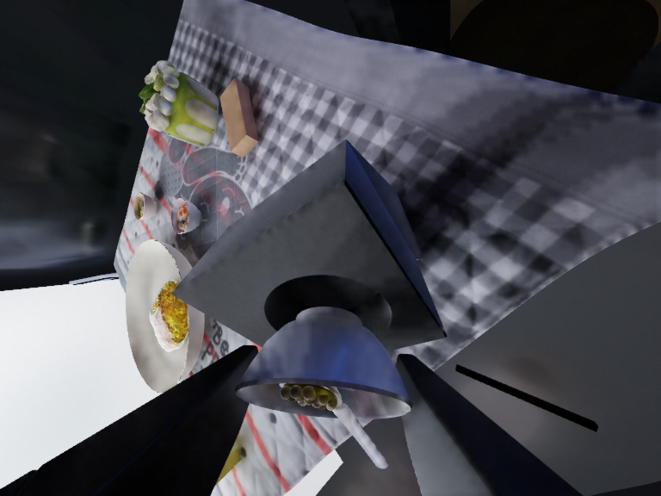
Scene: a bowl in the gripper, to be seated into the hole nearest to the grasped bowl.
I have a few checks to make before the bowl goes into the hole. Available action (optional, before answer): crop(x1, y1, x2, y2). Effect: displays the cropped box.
crop(180, 190, 480, 490)
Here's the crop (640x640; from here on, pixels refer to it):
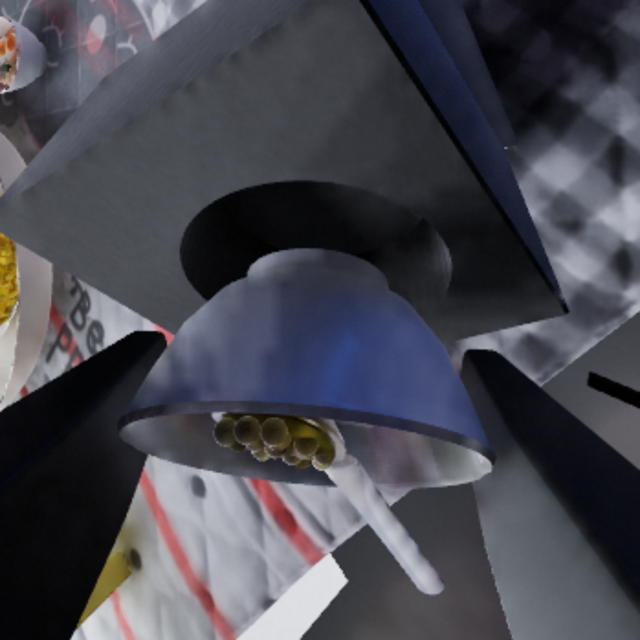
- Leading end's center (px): [317, 285]
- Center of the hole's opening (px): [313, 275]
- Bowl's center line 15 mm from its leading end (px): [307, 405]
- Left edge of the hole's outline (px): [181, 263]
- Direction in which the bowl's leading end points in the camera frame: [0.07, -0.69, 0.72]
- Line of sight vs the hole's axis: 57.7°
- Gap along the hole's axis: 0.30 cm
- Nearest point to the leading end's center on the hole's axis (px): [312, 293]
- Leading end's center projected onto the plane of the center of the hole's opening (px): [318, 266]
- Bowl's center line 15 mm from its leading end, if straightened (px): [308, 400]
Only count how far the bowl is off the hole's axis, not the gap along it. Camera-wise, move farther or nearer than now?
Farther
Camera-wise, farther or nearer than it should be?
Nearer
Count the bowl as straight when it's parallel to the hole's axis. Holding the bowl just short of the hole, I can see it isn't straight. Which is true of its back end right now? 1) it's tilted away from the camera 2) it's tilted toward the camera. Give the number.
1
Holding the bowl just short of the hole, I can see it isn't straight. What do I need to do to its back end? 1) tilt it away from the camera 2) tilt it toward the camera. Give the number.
2
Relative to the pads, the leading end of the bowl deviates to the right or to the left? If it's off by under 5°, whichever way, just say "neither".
neither
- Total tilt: 5.9°
